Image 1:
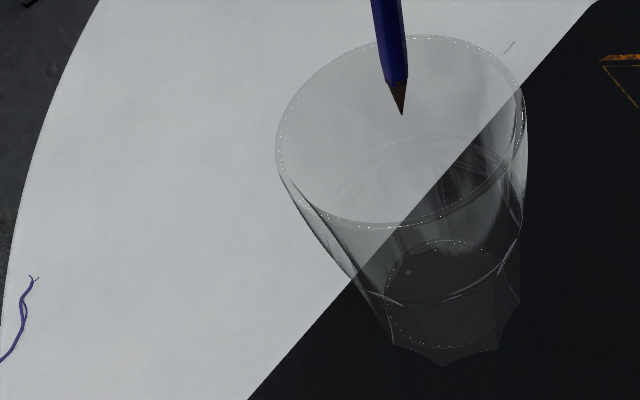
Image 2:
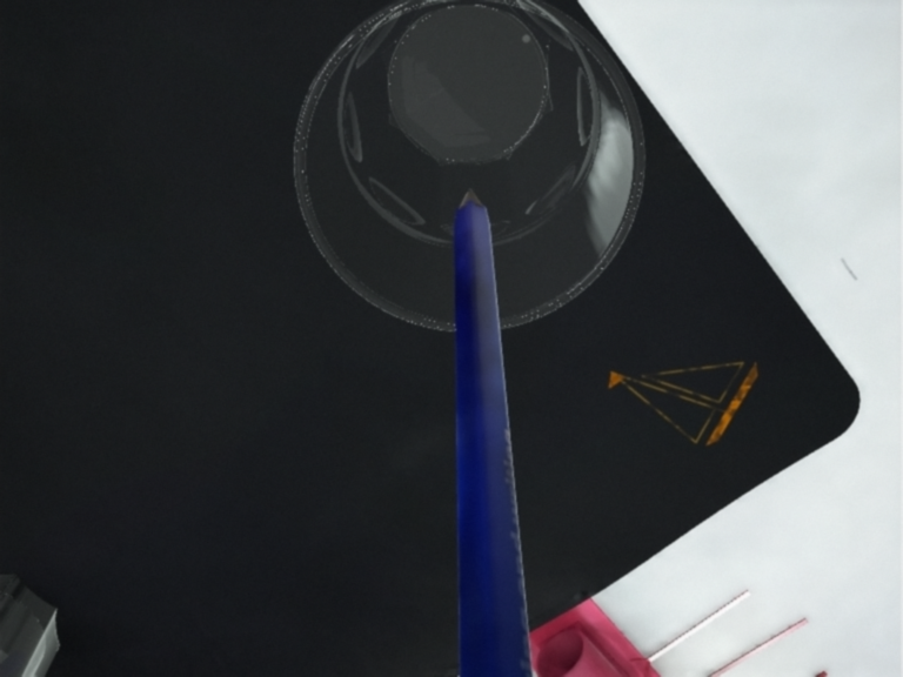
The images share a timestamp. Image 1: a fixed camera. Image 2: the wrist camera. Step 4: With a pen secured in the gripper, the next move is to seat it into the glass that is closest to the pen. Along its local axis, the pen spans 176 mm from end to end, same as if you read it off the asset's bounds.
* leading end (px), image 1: [401, 114]
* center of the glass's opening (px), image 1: [394, 122]
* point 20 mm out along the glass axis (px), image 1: [380, 76]
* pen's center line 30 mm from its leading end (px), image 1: [390, 38]
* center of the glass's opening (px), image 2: [468, 174]
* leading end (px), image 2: [470, 189]
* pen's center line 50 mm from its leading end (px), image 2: [475, 294]
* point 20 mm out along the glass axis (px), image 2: [469, 200]
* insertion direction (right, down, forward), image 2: [0.01, -0.42, 0.91]
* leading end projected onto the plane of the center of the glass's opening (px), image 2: [470, 186]
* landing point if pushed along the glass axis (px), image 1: [402, 118]
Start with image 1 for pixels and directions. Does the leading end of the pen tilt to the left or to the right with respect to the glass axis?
left
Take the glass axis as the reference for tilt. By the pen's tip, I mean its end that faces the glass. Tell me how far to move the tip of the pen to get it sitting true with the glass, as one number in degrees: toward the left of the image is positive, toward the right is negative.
-5°
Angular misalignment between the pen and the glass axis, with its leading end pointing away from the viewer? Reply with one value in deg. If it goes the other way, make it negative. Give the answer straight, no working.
-1
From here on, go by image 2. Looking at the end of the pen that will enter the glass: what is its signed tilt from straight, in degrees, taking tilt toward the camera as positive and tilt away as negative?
5°
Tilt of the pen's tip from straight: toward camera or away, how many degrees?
Toward, 5°
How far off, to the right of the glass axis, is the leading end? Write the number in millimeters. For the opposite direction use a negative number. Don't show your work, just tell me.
0
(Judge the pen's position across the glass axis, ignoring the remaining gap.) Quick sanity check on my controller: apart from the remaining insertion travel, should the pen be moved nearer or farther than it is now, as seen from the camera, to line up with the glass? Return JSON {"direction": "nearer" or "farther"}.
{"direction": "nearer"}
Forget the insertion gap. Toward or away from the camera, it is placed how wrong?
Too far away from the camera
